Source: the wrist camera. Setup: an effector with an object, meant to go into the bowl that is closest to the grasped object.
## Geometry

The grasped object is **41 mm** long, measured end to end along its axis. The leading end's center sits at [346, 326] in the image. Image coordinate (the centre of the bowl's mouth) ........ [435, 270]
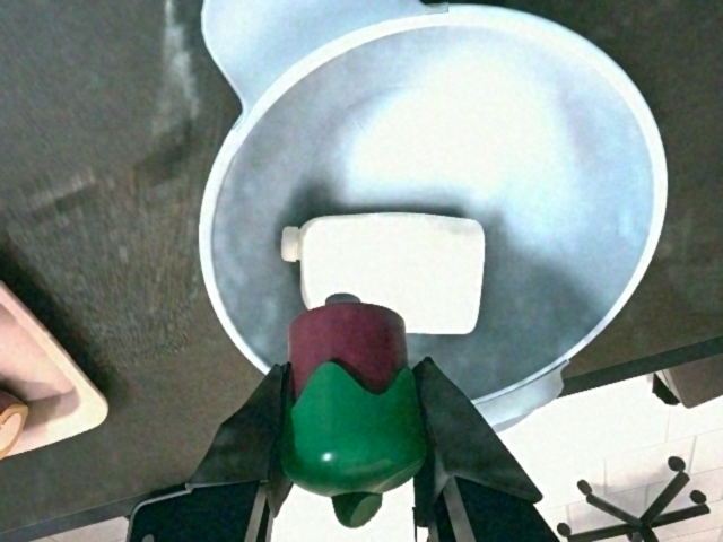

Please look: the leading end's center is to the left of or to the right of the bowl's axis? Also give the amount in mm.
left, 24.7 mm
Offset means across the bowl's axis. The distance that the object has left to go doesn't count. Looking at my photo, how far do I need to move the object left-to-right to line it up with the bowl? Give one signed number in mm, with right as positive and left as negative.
+24.7 mm
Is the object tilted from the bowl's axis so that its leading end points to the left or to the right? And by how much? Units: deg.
right, 5°
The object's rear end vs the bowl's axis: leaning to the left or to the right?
left
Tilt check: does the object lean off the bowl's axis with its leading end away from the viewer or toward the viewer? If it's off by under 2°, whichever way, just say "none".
toward
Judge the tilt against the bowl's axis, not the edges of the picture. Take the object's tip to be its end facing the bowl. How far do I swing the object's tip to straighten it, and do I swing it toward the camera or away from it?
23°, away from the camera
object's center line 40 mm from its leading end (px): [357, 523]
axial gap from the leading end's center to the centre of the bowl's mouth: 16.8 mm
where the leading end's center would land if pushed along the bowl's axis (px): [343, 284]
